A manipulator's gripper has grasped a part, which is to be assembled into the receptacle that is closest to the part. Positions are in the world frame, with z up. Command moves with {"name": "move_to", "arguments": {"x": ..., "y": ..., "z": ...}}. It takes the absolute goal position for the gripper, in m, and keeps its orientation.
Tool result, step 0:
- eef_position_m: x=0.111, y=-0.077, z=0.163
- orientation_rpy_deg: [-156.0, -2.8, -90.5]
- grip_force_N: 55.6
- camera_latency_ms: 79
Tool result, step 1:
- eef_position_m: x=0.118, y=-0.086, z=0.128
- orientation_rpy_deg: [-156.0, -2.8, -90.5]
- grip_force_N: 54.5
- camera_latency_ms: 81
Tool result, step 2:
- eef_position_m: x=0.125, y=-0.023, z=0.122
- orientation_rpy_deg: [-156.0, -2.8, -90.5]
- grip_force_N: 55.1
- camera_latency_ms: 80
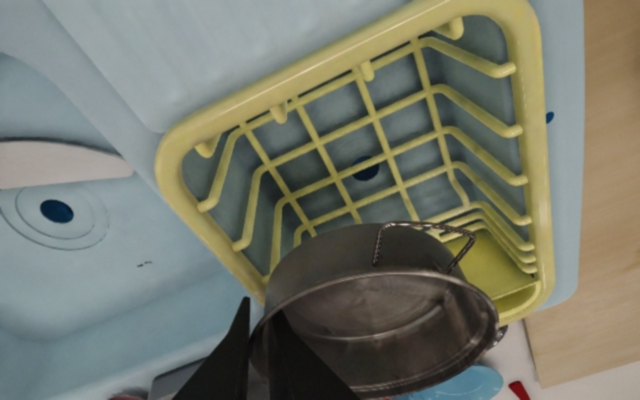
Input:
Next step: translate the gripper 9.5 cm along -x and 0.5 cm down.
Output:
{"name": "move_to", "arguments": {"x": 0.030, "y": -0.023, "z": 0.117}}

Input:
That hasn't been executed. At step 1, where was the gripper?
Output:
x=0.118, y=-0.086, z=0.128
